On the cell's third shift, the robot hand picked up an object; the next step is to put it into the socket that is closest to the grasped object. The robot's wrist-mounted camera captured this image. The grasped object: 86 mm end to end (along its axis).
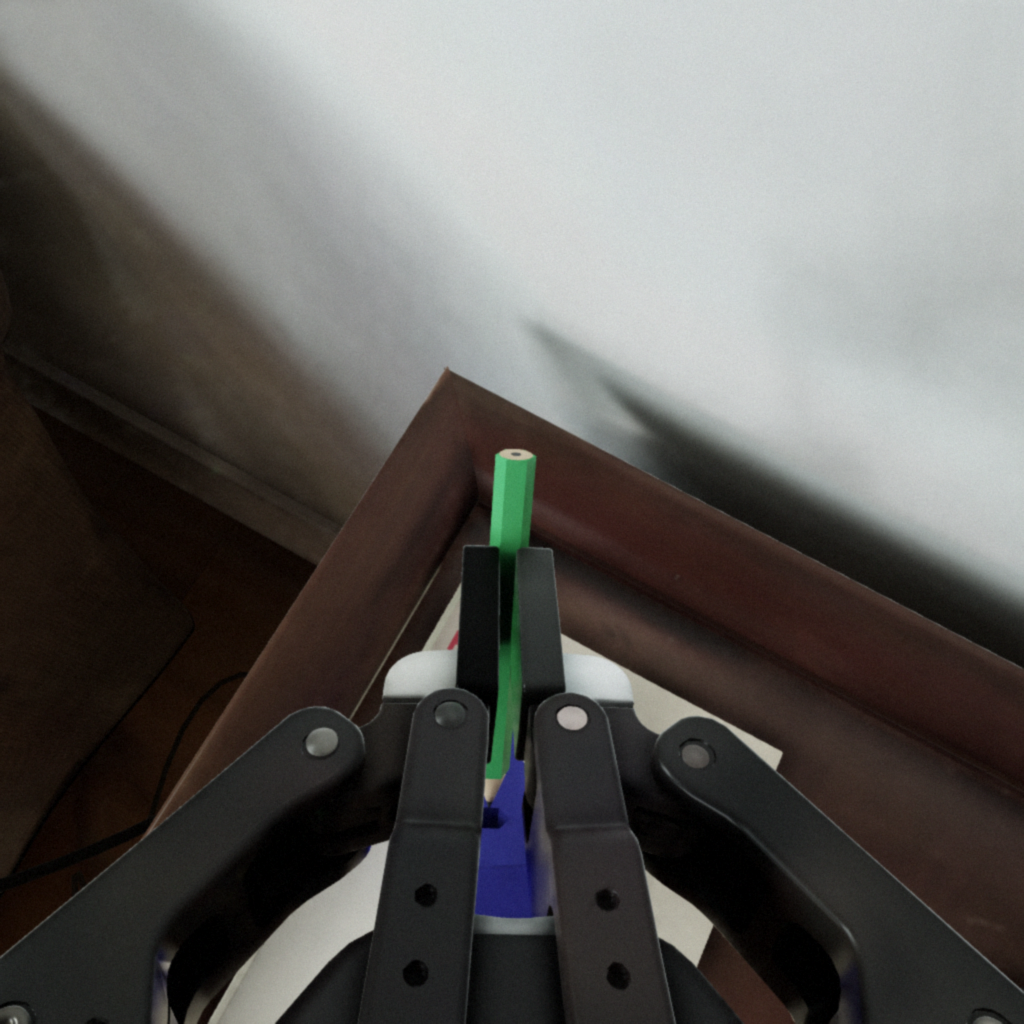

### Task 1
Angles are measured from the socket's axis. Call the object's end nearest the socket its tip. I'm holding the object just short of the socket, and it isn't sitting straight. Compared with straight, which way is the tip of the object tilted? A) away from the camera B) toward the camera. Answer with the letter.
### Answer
A
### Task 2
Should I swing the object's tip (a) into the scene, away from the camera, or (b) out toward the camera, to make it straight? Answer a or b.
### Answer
b
